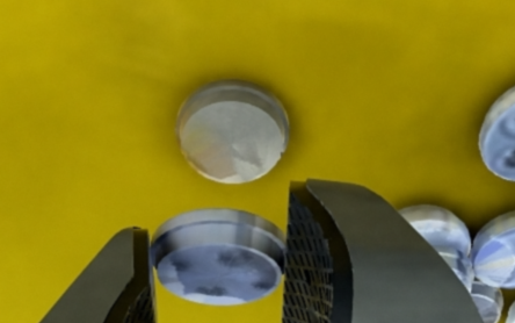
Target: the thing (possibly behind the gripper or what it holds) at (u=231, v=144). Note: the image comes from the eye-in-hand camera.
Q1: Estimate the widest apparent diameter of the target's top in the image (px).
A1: 103 px
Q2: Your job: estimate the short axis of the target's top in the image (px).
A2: 83 px
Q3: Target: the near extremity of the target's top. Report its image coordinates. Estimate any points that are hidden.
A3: (233, 100)
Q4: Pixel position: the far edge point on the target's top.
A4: (230, 184)
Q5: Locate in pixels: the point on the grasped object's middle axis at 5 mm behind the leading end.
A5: (219, 269)
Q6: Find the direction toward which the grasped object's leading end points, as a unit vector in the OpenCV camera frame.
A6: [0.03, -0.89, 0.46]
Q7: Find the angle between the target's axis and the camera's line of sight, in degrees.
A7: 38°
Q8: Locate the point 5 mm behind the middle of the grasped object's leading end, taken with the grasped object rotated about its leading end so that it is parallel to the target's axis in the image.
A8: (219, 265)
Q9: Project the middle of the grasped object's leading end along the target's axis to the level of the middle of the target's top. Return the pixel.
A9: (225, 127)
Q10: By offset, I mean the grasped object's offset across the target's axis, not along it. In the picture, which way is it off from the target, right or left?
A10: left
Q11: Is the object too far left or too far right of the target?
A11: left
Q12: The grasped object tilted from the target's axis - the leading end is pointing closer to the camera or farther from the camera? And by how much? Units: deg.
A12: closer, 12°
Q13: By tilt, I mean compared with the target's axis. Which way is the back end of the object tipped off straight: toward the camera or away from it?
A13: The back end is tipped away from the camera.
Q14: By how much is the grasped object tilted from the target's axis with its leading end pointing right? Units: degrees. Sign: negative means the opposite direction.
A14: 0
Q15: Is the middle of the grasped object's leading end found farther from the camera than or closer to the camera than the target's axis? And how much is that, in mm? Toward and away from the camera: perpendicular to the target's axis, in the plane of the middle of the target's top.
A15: closer, 4.6 mm
